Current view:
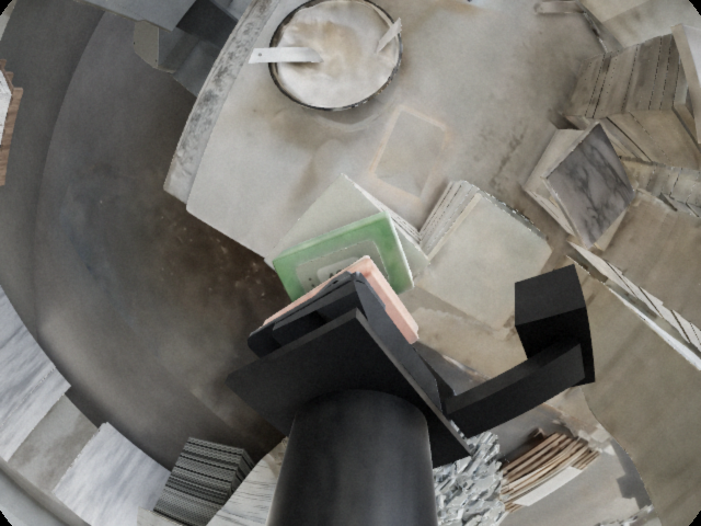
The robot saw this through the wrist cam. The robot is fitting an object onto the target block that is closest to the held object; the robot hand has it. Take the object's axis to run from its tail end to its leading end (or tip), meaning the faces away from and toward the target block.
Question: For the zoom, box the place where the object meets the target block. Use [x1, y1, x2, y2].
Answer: [150, 210, 460, 520]
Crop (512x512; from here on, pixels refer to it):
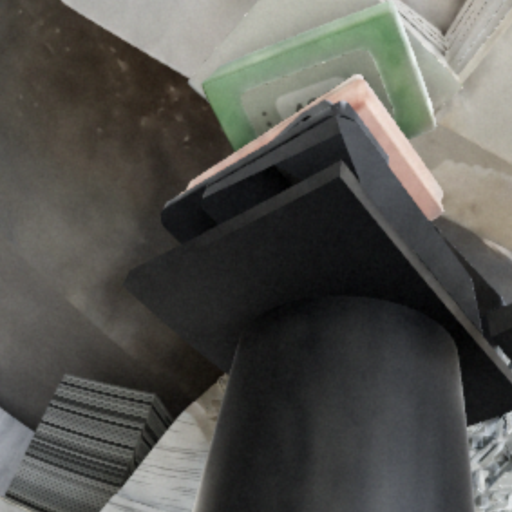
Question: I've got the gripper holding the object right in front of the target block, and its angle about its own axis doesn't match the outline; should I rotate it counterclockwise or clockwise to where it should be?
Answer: Rotate it 13° clockwise.
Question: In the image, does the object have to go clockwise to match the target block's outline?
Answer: Yes.
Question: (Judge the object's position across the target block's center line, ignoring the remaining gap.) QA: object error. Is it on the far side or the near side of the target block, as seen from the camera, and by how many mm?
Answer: Far side, 32.0 mm
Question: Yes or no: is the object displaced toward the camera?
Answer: No
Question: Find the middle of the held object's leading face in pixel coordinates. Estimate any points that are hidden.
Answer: (309, 180)
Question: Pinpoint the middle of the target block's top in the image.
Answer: (316, 108)
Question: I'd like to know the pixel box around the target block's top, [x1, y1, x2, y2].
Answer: [198, 9, 438, 189]
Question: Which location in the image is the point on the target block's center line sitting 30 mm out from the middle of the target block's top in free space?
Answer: (306, 137)
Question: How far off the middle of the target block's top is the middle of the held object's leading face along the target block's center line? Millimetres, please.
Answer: 8.3 mm
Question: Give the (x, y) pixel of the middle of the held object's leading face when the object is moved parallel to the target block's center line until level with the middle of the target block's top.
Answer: (311, 171)
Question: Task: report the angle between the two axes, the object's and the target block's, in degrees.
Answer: 6°
